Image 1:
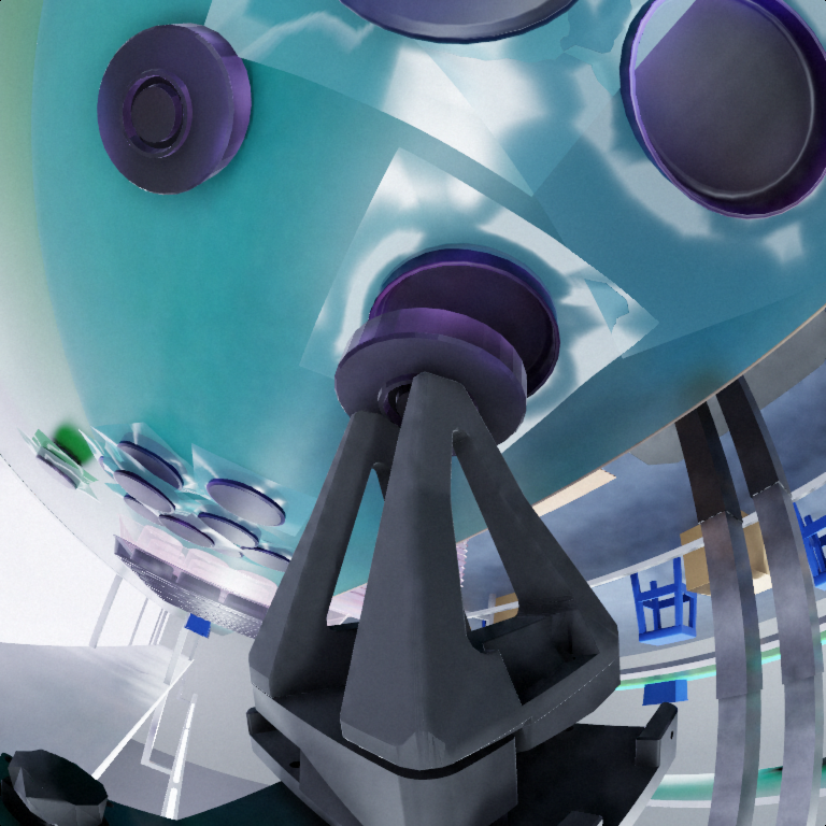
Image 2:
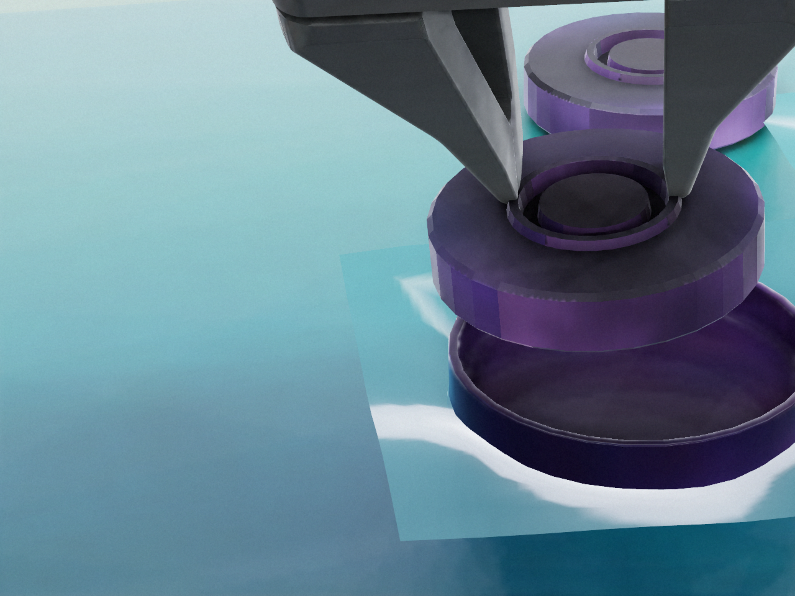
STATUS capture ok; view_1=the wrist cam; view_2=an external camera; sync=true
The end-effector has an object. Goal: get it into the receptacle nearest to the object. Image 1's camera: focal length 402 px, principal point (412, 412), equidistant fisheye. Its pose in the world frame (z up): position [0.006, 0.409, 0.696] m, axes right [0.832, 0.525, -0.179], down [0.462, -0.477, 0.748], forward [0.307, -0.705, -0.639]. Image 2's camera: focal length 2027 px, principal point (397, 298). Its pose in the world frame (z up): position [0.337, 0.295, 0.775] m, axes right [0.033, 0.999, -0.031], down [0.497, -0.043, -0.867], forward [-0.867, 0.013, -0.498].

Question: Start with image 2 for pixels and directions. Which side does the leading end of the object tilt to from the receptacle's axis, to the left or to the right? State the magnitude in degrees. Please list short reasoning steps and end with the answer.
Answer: Leading end at (597, 267)
10 mm back along its center line: (594, 215)
If it were straight, that would be at (598, 214)
The difference has a component of 3.8 px to the left
At about 6.13 px/mm, that's 3.8 / 6.13 = 0.6 mm
Its tail end leans asin(0.6 / 10) = 3° that way, so its leading end points to the right
Answer: 3° right

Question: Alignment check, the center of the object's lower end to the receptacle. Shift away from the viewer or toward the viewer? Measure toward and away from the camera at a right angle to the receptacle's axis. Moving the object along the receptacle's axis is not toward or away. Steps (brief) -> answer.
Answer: Image 2: leading end at (597, 267), receptacle at (632, 341)
Image 1: leading end at (433, 375), receptacle at (461, 348)
Let g be the gap along the axis, d the offset away from image 2's camera, and s the offset to the right in image 2
s ≈ -6.2 mm
In image 2 it looks 12.1 mm out along the axis: 0.86 g + 0.52 d + 0.01 s = 12.1
In image 1 it looks 9.3 mm out along the axis: 0.64 g - 0.48 d - 0.6 s = 9.3
Solving: g = 11.7 mm, d = 4.0 mm
Answer: Toward

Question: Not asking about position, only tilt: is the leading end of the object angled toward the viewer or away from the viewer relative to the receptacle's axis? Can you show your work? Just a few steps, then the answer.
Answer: If it were straight, the object would be seen about 61° from end-on
It's seen about 58° from end-on
Its tail end leans 61 - 58 = 3° toward the viewer, so its leading end points away from the viewer
Answer: Away
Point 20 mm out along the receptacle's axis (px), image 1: (455, 394)
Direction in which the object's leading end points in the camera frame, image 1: [0.18, -0.80, 0.57]
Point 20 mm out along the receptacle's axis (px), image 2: (636, 236)
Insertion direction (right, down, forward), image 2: [0.03, 0.87, 0.50]
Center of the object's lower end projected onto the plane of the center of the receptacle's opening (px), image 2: (595, 328)
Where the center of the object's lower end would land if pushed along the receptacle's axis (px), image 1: (439, 350)
